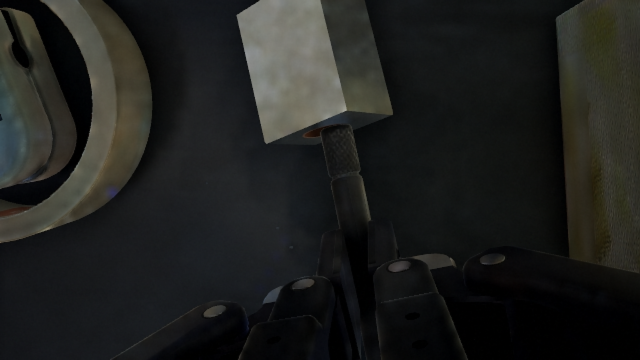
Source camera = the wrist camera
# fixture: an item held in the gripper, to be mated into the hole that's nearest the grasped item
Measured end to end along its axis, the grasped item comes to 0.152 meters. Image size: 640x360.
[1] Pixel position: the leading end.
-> (335, 127)

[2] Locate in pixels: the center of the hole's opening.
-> (326, 130)

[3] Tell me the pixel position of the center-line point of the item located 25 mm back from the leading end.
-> (353, 213)

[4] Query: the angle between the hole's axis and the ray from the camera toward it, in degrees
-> 78

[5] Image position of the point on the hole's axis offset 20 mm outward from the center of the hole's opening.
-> (341, 195)

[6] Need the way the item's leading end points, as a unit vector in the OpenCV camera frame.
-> [-0.20, -0.98, 0.07]

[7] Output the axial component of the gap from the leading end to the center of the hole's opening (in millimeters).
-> 1.3

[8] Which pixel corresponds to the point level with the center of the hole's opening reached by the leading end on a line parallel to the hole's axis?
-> (334, 122)

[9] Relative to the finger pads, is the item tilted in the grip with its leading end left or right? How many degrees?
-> 0 degrees

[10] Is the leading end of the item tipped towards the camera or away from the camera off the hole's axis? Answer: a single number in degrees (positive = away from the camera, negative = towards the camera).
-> -4

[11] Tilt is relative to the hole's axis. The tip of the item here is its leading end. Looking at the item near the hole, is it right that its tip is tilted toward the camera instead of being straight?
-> Yes

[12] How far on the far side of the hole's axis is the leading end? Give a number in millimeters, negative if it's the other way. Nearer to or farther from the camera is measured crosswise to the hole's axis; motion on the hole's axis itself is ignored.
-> -8.3

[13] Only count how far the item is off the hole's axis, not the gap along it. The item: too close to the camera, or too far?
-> Too close
